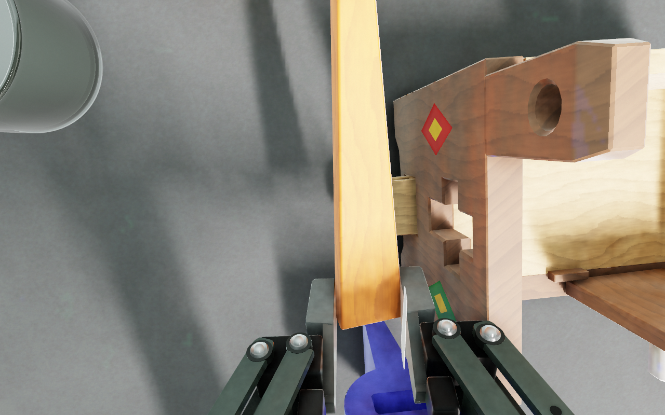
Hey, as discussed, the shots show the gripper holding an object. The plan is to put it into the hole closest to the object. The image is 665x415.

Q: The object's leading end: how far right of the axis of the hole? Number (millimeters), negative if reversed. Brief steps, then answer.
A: Leading end at (369, 317), hole at (407, 400)
Gap along the axis ≈ 33.0 mm
Pushed straight in, it lands at (373, 409)
Its miss has a component of 33.6 px left
Scale that way ≈ 2.95 px/mm
Offset = 33.6 / 2.95 = 11.4 mm
=> -11.4

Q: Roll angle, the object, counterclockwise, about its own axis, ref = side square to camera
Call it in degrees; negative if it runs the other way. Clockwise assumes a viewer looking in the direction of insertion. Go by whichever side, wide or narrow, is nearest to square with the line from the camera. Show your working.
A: Across its leading end, its midline runs from (338, 324) to (399, 310)
Square to the camera, that would run from (337, 318) to (402, 316)
So it's rolled about 16° counterclockwise
=> 16

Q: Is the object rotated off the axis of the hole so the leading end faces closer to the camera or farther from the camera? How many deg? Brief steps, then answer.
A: If it were straight, the object would be seen about 64° from end-on
It's seen about 53° from end-on
Its rear end leans 64 - 53 = 11° closer to the camera, so its leading end points farther from the camera
=> 11 deg farther

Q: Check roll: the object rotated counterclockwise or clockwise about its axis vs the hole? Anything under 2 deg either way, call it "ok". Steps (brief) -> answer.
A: Across its leading end, its midline runs from (338, 324) to (399, 310)
Matched to the hole, that would run from (337, 321) to (401, 313)
So it's rolled about 8° counterclockwise
=> Counterclockwise

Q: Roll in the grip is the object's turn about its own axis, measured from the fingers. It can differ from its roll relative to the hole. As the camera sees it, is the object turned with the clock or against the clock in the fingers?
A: against

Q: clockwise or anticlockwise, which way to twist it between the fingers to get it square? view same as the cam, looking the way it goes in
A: clockwise

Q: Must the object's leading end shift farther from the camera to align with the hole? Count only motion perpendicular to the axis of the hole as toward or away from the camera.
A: Yes

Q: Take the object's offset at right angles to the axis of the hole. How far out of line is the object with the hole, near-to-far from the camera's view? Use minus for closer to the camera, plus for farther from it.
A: -4.9 mm

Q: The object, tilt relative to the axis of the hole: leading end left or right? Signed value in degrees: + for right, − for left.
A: 0

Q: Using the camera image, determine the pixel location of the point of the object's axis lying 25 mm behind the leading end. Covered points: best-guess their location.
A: (365, 249)

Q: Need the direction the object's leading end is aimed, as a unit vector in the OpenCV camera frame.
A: [0.08, 0.93, 0.37]

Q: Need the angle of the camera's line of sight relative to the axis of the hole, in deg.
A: 54
